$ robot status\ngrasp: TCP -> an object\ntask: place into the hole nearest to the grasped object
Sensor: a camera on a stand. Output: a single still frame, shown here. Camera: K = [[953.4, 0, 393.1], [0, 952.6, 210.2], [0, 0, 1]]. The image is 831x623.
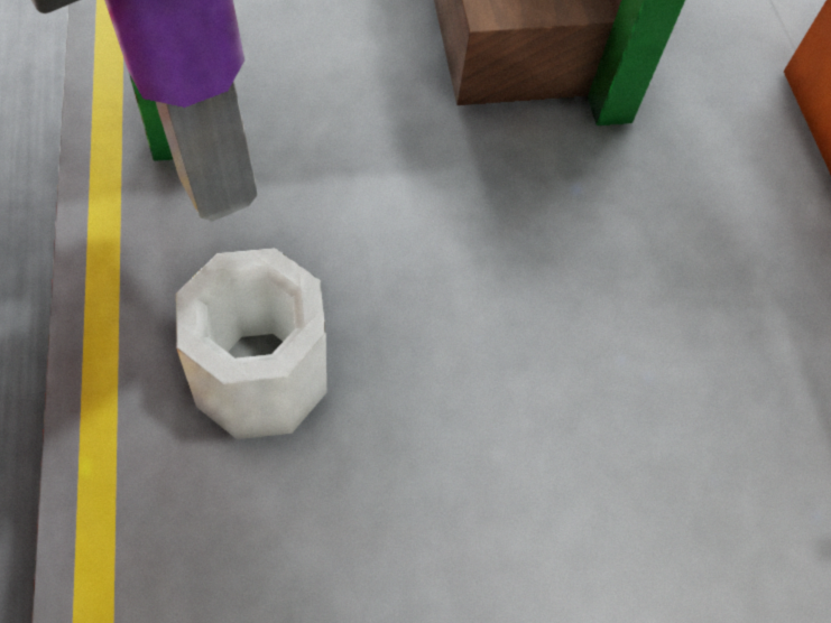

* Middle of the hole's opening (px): [250, 312]
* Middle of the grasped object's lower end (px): [222, 199]
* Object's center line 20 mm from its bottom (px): [193, 92]
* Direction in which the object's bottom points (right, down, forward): [0.02, 0.61, 0.79]
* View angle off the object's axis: 40 deg
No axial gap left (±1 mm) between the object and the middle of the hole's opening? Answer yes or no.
No
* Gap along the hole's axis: 24 mm
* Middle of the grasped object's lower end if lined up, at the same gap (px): [236, 228]
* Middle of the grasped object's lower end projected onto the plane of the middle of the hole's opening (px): [238, 286]
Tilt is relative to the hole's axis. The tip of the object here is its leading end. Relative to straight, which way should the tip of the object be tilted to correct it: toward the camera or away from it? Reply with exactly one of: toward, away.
away
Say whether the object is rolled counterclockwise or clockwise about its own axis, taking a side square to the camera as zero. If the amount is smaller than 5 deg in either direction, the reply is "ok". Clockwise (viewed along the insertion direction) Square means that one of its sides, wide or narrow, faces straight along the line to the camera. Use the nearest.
Counterclockwise
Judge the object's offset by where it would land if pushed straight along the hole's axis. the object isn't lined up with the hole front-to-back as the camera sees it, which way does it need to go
forward, toward the camera
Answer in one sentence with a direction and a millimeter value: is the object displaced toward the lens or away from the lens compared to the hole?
It is displaced 5 mm away from the lens.
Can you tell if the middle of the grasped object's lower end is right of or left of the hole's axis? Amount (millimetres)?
1 mm left
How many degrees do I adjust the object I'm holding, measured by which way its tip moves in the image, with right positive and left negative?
-3°
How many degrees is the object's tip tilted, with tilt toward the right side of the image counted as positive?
3°
